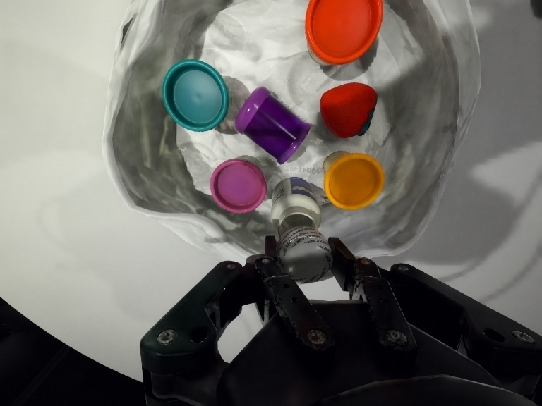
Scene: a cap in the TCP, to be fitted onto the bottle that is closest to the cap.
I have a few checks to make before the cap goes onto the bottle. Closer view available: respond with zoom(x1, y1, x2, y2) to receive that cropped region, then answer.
zoom(250, 180, 350, 280)
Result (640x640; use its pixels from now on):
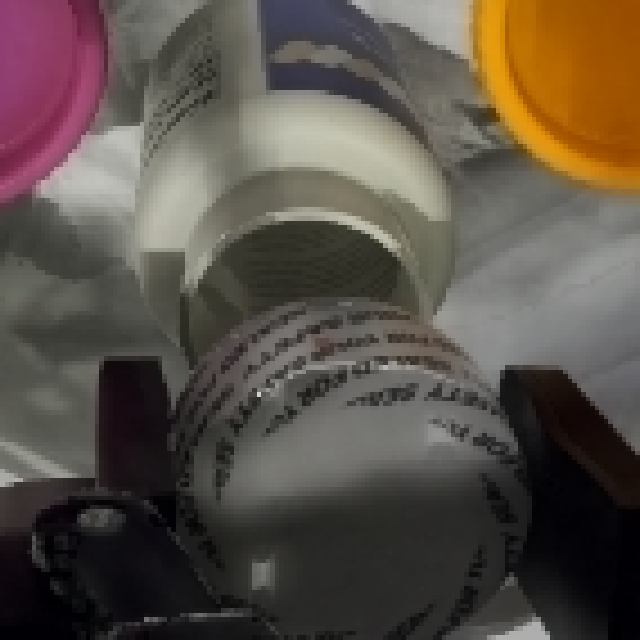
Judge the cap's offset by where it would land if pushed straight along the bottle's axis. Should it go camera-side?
Yes.
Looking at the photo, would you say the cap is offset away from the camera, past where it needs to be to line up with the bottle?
Yes
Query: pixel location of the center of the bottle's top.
[305, 325]
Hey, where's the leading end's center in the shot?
[326, 433]
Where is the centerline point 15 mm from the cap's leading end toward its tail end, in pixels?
[347, 509]
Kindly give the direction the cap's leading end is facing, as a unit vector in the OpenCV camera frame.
[-0.03, -0.37, 0.93]
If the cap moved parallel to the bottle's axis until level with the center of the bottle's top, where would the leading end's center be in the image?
[315, 356]
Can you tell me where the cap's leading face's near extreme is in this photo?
[306, 297]
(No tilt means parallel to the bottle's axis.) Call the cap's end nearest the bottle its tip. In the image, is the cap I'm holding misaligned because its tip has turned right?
No
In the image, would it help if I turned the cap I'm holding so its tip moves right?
Yes
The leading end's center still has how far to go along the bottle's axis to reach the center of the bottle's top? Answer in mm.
17.4 mm
